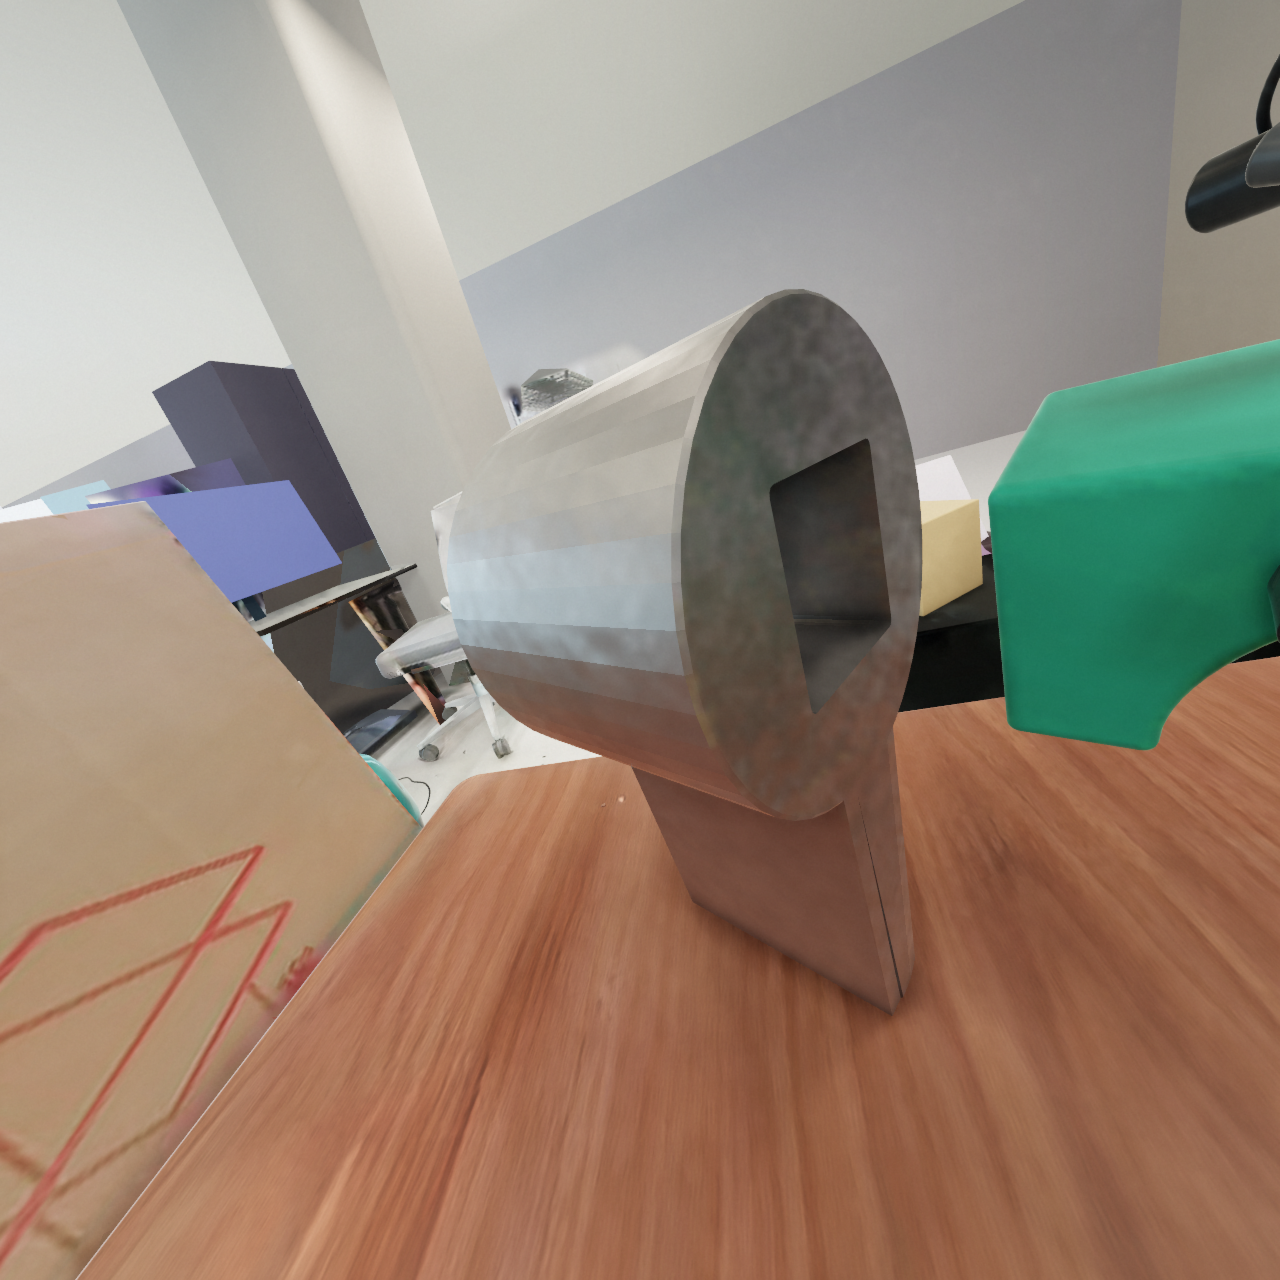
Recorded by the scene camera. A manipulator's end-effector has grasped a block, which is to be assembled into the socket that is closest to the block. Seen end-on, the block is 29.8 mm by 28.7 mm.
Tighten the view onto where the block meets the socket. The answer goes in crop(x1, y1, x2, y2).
crop(540, 140, 1280, 880)
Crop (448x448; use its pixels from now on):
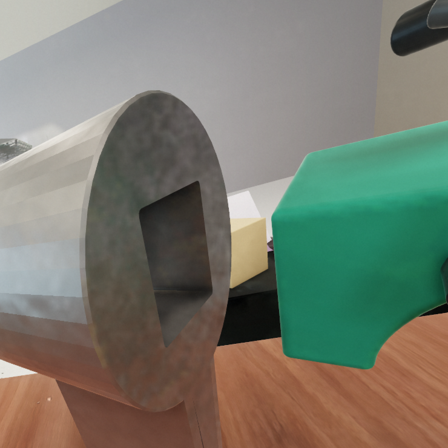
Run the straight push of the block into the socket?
Not yet. Twist the block 9.8 degrees clockwise, as seen from its rear end. Then guide it straight in.
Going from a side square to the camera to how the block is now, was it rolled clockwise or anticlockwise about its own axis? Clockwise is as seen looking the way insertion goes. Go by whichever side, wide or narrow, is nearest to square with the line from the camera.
anticlockwise
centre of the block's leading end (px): (293, 253)
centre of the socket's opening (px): (183, 260)
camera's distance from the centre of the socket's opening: 8.1 cm
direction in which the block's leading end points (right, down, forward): [-0.68, -0.07, 0.73]
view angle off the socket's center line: 66.0 degrees
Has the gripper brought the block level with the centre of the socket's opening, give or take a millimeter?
no
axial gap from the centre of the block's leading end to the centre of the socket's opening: 21.9 mm
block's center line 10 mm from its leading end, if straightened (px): (366, 250)
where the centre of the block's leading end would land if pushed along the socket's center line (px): (182, 259)
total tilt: 1.1 degrees
